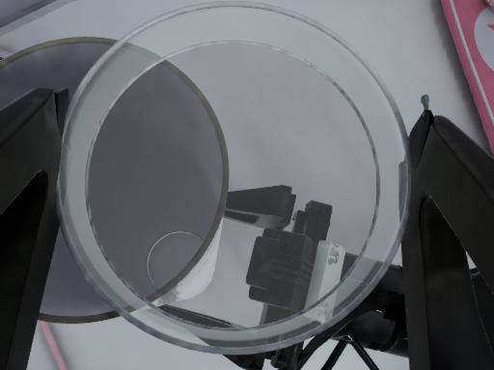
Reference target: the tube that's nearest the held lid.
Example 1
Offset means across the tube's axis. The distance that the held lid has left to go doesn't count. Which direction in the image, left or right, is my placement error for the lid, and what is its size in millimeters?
Right, 33 mm

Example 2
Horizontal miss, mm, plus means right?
33 mm

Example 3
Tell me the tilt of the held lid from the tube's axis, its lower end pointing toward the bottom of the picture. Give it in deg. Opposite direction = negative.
-2

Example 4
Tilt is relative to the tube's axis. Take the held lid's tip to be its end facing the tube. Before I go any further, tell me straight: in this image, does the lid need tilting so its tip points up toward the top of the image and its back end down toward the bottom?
No

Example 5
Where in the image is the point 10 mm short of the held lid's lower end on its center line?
(235, 170)

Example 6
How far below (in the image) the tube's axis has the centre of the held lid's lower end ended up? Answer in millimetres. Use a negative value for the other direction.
3

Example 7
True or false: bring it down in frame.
False

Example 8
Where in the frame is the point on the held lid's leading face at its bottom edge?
(233, 331)

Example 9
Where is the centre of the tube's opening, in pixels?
(81, 171)

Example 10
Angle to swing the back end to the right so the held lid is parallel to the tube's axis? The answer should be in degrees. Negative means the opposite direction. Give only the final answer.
1

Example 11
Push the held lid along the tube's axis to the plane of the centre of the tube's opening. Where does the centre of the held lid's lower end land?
(232, 187)

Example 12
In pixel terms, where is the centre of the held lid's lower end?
(234, 179)

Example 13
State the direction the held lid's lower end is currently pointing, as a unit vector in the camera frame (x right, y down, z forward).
[-0.05, 0.16, 0.99]
